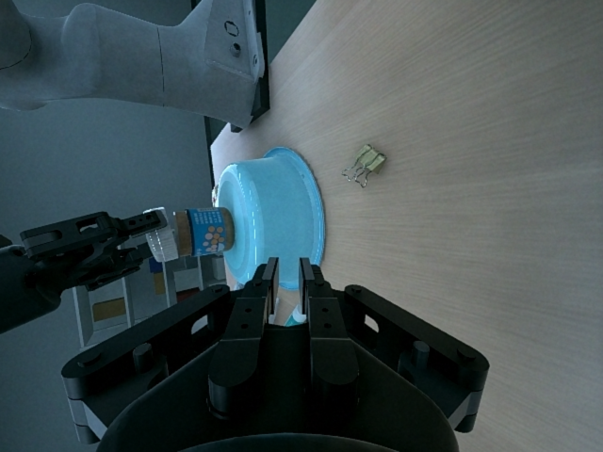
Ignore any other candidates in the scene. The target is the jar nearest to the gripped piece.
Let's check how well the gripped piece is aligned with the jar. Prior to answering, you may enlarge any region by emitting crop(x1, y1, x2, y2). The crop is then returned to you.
crop(110, 200, 210, 300)
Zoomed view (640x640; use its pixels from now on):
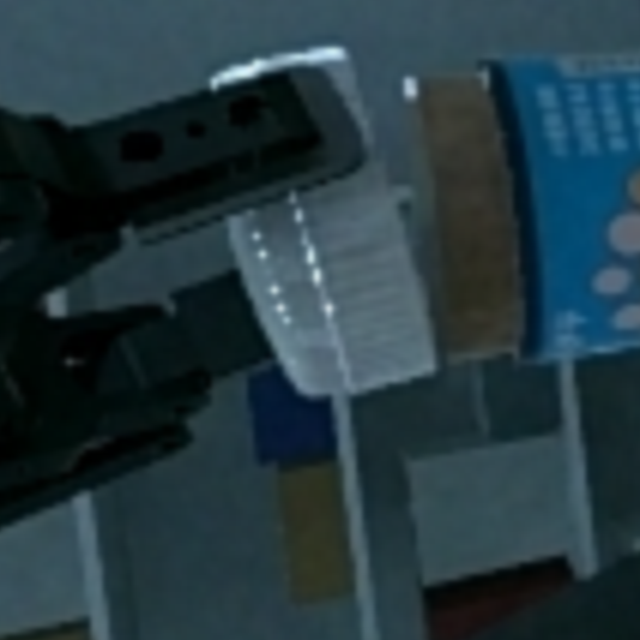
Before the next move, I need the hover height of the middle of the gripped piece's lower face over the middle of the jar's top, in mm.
6.5
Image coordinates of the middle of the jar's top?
(425, 220)
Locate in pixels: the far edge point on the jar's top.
(415, 220)
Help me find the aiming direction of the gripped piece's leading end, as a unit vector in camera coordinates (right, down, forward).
[0.81, -0.24, 0.54]
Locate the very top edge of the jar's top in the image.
(407, 76)
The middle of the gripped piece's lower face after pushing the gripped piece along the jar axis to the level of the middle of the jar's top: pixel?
(425, 207)
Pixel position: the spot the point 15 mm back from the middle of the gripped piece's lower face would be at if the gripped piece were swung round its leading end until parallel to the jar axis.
(305, 219)
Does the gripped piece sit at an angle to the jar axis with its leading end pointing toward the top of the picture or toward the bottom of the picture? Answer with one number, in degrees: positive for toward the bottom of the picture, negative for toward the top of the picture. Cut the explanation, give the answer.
-8
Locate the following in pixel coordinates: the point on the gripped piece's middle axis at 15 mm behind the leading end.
(307, 229)
